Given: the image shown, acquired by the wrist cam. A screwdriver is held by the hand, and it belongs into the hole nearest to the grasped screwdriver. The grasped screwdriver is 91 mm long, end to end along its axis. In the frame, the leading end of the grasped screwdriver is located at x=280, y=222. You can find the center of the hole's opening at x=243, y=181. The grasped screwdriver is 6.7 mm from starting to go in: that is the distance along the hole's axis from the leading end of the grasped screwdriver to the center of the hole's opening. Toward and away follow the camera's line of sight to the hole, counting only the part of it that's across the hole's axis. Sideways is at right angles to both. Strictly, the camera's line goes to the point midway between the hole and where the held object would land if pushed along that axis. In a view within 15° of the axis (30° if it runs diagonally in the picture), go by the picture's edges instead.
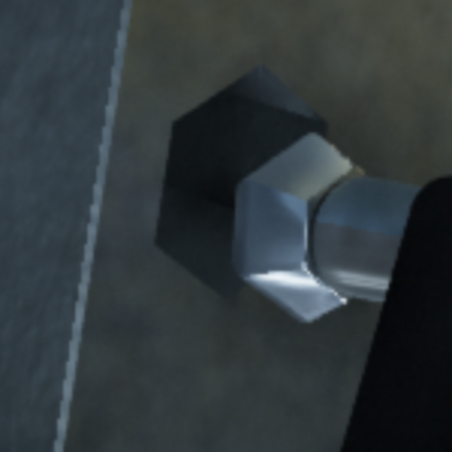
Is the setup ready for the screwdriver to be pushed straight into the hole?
Not yet. Swing the screwdriver's back end 6 deg down in the image and 8 deg away from the camera, pivoting on its leading end. Shift the screwdriver 2 mm up in the image and 2 mm away from the camera. Then push it straight in.

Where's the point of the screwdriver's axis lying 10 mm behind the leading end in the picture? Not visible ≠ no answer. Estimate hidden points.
x=377, y=239

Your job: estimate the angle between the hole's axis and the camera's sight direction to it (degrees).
45 deg

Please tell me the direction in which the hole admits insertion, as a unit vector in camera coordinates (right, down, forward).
[-0.68, -0.09, 0.73]

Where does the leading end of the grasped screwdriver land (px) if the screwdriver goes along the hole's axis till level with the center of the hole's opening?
x=213, y=198
